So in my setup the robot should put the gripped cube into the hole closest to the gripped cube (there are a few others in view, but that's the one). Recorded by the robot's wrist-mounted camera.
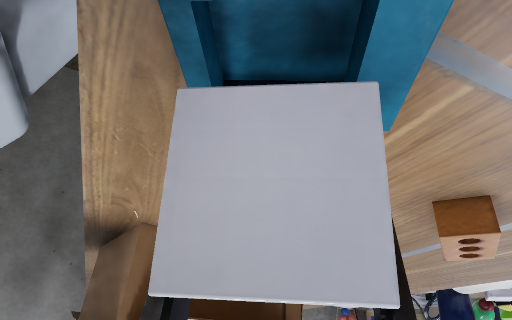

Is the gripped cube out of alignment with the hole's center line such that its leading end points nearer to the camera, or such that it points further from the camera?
nearer
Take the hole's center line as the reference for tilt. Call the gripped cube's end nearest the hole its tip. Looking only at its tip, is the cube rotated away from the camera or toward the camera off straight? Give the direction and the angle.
Toward the camera, 9°
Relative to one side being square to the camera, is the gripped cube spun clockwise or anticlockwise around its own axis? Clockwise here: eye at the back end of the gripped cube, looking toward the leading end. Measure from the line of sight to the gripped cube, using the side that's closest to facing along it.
anticlockwise
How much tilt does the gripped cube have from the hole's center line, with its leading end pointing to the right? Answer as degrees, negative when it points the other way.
-1
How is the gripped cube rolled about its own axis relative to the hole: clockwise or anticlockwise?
anticlockwise
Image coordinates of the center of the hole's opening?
(282, 68)
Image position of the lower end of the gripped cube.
(280, 128)
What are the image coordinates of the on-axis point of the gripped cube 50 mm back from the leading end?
(277, 253)
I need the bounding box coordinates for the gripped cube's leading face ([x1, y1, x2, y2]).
[176, 79, 378, 157]
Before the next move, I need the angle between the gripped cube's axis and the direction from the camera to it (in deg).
64 degrees
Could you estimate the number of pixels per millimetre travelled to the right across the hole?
2.2
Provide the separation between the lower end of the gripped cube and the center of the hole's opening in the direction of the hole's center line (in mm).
33 mm
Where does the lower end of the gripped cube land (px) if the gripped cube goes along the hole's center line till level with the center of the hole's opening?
(282, 68)
